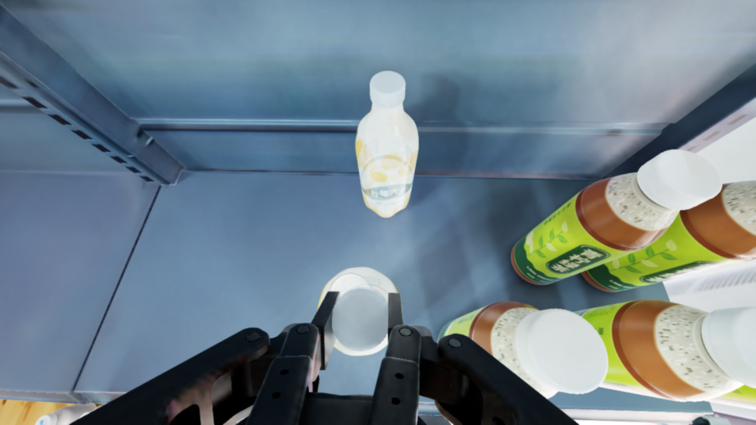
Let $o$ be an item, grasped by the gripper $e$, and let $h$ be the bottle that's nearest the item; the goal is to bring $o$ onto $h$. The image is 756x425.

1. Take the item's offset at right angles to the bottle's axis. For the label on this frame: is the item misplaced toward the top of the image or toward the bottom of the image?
Bottom
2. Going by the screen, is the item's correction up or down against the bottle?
The correction is up on the screen.
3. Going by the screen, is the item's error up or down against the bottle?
The error is down on the screen.
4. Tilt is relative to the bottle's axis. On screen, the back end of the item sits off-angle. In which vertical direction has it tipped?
Down
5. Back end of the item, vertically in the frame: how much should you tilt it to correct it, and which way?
13°, up
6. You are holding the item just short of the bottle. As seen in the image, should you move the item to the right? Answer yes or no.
No
